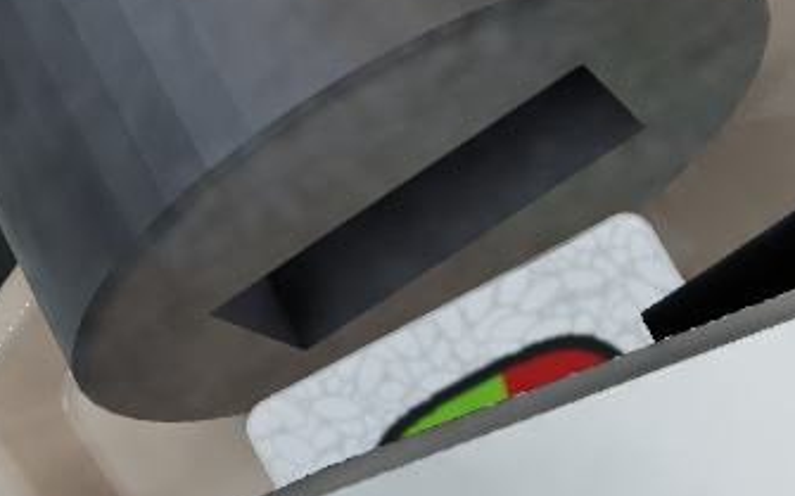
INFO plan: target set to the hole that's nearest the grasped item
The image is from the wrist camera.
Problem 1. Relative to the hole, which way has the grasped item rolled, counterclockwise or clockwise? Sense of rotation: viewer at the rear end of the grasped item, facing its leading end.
clockwise

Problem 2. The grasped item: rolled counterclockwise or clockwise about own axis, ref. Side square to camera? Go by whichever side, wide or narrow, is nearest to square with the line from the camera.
clockwise

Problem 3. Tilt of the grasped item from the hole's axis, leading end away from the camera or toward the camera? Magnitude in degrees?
toward, 0.7°

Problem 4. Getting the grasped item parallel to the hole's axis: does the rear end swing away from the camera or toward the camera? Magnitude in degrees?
toward, 0.7°

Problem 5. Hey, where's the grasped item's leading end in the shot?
(446, 340)

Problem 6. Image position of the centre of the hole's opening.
(433, 218)

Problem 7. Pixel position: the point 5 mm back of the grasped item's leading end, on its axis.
(473, 389)

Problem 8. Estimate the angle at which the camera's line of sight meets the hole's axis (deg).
70.0°

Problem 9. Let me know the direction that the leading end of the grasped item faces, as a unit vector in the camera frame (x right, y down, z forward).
[-0.46, -0.83, 0.32]

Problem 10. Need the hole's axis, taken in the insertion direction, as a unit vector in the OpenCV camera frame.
[-0.46, -0.82, 0.34]

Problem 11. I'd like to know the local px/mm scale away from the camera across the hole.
3.9

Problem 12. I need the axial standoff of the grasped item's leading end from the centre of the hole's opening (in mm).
10.4 mm

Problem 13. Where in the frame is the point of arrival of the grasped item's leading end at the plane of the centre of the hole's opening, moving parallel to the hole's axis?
(391, 242)

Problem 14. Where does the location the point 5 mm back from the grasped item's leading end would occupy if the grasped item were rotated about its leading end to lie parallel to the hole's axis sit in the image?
(473, 389)
